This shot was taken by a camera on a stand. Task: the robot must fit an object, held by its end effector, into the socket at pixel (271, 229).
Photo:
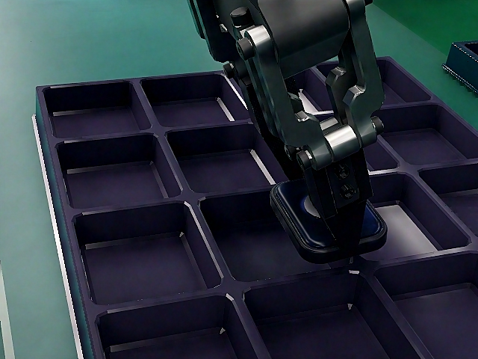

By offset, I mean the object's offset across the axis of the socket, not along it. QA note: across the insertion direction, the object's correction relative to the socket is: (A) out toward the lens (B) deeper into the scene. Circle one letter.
B

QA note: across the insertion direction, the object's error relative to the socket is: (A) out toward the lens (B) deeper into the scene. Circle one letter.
A

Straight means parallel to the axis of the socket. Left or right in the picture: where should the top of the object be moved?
Right

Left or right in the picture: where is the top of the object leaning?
Left

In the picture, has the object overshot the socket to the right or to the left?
It has overshot to the right.

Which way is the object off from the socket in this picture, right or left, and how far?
Right, 24.4 mm

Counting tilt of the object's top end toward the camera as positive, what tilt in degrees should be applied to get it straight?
-5°
